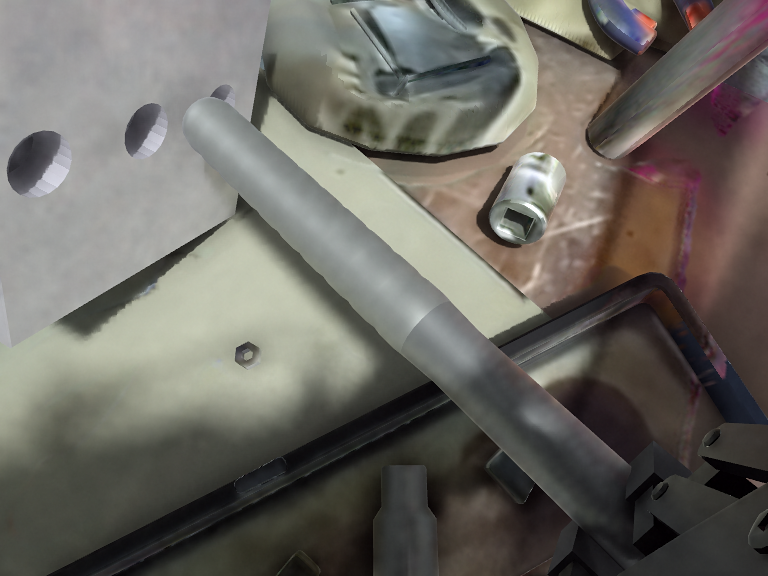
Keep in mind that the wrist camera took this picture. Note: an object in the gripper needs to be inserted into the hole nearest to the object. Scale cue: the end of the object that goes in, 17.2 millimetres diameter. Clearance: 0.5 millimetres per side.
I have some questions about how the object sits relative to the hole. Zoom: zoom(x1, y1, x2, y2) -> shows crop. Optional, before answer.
zoom(100, 0, 420, 320)
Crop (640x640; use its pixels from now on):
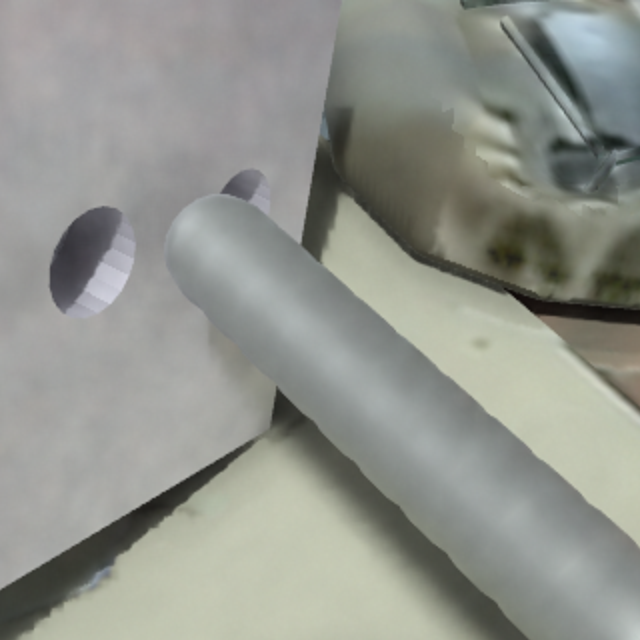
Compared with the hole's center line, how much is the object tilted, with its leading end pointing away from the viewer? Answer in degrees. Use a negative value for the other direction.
+18
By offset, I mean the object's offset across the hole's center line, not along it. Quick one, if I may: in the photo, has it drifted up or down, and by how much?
Up, 11.3 mm
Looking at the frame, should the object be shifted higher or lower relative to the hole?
Lower
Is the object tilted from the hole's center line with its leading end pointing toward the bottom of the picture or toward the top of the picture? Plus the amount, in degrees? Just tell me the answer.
13° up
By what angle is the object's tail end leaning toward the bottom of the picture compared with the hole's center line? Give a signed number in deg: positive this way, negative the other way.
+13
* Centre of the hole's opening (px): (94, 263)
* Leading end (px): (208, 238)
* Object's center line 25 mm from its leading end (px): (301, 326)
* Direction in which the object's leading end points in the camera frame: [-0.67, -0.63, 0.39]
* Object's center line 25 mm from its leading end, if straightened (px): (347, 308)
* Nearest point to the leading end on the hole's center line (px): (177, 306)
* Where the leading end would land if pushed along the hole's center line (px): (124, 196)
